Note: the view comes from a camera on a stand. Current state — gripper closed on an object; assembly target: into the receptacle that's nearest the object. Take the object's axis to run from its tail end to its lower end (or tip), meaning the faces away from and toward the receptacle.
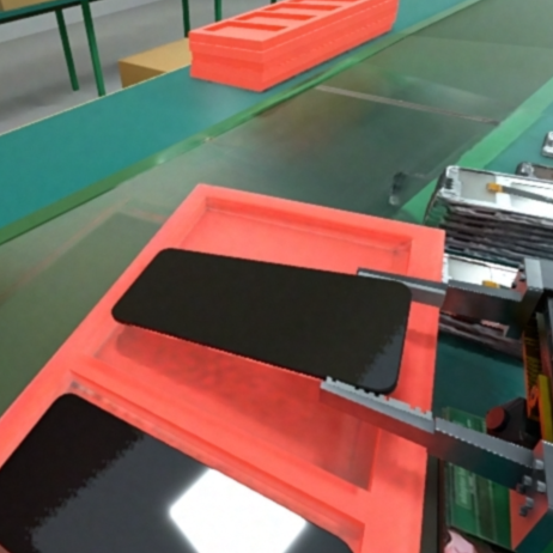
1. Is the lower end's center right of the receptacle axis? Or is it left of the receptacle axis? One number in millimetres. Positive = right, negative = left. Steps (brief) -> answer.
Lower end at (247, 307), receptacle at (231, 348)
Gap along the axis ≈ 20.0 mm
Pushed straight in, it lands at (247, 329)
Its miss has a component of 16.0 px right
Scale that way ≈ 1.63 px/mm
Offset = 16.0 / 1.63 = 9.8 mm
So: 9.8

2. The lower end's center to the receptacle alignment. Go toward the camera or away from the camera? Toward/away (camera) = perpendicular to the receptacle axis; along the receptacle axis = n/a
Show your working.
Lower end at (247, 307), receptacle at (231, 348)
Gap along the axis ≈ 20.0 mm
Pushed straight in, it lands at (247, 329)
Its miss has a component of 20.1 px away from the camera
Scale that way ≈ 1.29 px/mm
Offset = 20.1 / 1.29 = 15.6 mm
So: toward

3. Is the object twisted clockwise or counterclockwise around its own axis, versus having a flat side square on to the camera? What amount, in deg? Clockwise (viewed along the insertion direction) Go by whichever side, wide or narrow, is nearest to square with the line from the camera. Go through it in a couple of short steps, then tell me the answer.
Across its lower end, its midline runs from (138, 284) to (404, 341)
Square to the camera, that would run from (118, 327) to (392, 285)
So it's rolled about 29° clockwise
So: clockwise, 29°

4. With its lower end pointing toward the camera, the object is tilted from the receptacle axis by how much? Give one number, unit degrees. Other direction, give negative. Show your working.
Lower end at (247, 307)
10 mm back along its center line: (245, 295)
If it were straight, that would be at (248, 296)
The difference has a component of 0.6 px away from the camera
At about 1.21 px/mm, that's 0.6 / 1.21 = 0.5 mm
Its tail end leans asin(0.5 / 10) = 3° that way, so its lower end points toward the camera
So: 3

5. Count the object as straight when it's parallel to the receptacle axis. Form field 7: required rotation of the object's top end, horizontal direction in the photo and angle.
Right, 9°

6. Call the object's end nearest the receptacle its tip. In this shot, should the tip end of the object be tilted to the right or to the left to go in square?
It should be tilted to the left.
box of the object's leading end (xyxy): [108, 252, 413, 404]
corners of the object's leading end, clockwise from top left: (164, 252), (413, 291), (394, 404), (108, 321)
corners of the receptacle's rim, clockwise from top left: (152, 265), (398, 344), (369, 493), (78, 351)
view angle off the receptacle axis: 38°
